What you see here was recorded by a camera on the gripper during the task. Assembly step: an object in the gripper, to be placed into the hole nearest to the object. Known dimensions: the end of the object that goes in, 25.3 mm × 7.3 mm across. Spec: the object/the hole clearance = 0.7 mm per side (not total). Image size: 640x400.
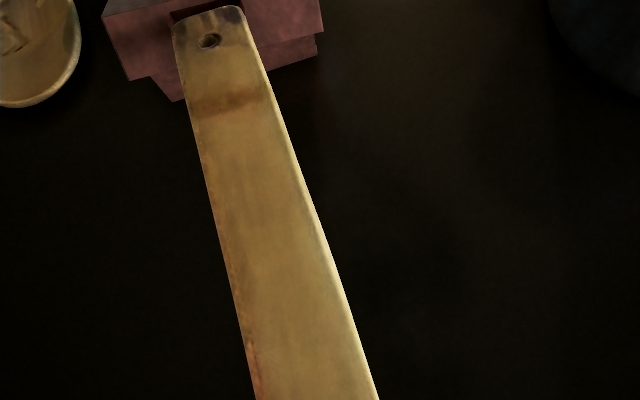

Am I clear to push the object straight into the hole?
No. Swing the object's tail end 4° left and 18° toward the top of the picture, pivoting on its leading end. Roll it 3° clockwise, as seen from its tail end. Then slide it straight in.
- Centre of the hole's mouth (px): x=206, y=16
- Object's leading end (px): x=206, y=17
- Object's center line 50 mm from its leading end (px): x=235, y=118
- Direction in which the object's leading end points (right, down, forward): [-0.29, -0.77, 0.56]
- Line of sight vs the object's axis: 33°
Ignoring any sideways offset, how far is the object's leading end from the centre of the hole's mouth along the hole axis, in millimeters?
Unclear from nearly end-on: about 0 to 8 mm. A look from the side would help.
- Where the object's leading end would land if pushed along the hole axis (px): x=206, y=15
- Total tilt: 18°
